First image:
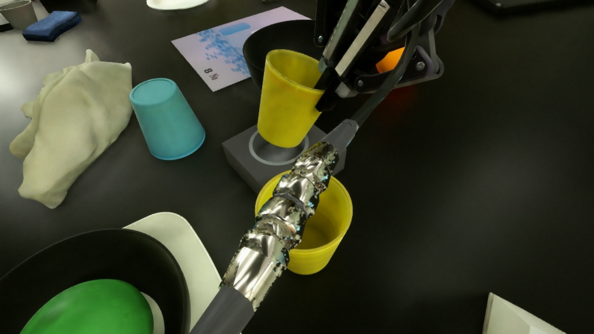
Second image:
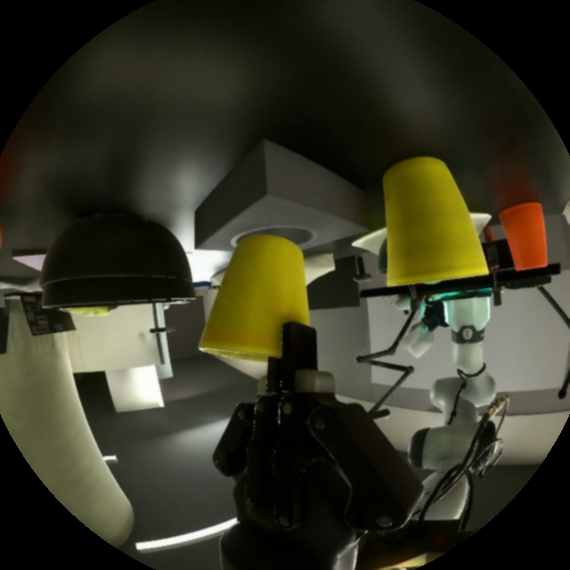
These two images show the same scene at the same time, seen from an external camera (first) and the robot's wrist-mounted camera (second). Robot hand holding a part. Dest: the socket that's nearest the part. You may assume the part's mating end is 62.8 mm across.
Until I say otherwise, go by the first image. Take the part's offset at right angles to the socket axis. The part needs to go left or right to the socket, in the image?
Left
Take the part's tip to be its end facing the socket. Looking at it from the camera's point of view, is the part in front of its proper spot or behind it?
behind
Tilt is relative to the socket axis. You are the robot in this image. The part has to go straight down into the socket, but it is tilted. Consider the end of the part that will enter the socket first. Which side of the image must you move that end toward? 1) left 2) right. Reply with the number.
2
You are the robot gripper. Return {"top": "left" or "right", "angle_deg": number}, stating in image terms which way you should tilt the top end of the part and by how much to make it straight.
{"top": "left", "angle_deg": 22}
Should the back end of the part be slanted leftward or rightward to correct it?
It should be slanted leftward.
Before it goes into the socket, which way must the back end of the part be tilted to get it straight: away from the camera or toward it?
The back end must be tilted 5° toward the camera.
